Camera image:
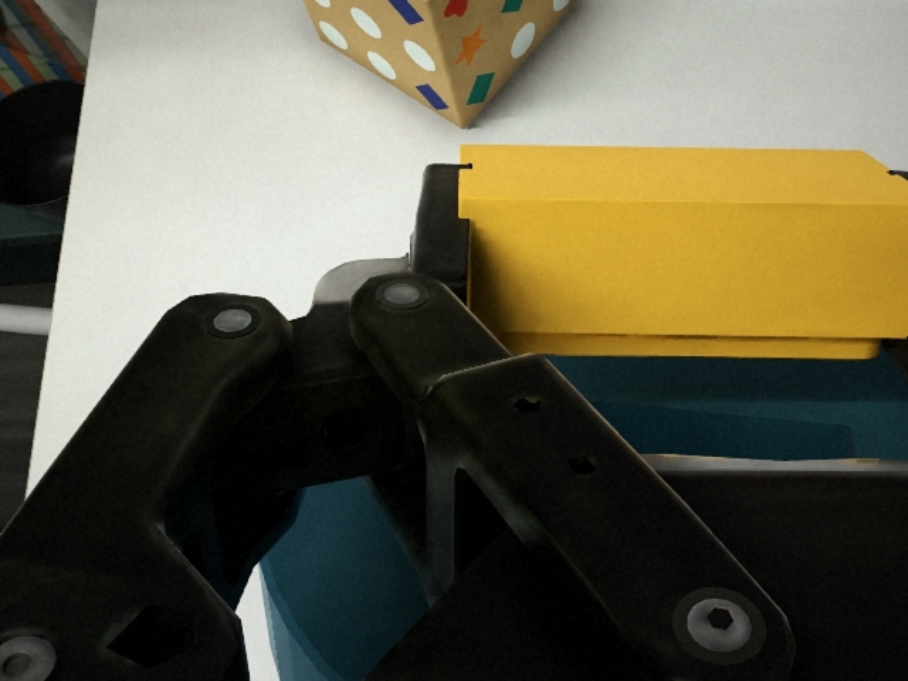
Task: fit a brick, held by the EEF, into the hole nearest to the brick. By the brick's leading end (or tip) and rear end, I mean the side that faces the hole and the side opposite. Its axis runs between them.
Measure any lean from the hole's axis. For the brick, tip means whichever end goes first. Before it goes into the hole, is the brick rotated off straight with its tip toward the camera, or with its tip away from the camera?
It's rotated with its tip toward the camera.
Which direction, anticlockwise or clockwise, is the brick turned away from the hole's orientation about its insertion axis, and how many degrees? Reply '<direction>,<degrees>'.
anticlockwise,9
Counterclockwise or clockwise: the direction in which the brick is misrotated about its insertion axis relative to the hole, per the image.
counterclockwise
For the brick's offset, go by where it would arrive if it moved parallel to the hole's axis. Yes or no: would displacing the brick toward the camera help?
Yes
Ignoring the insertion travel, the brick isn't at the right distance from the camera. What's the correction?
Bring it closer to the camera.
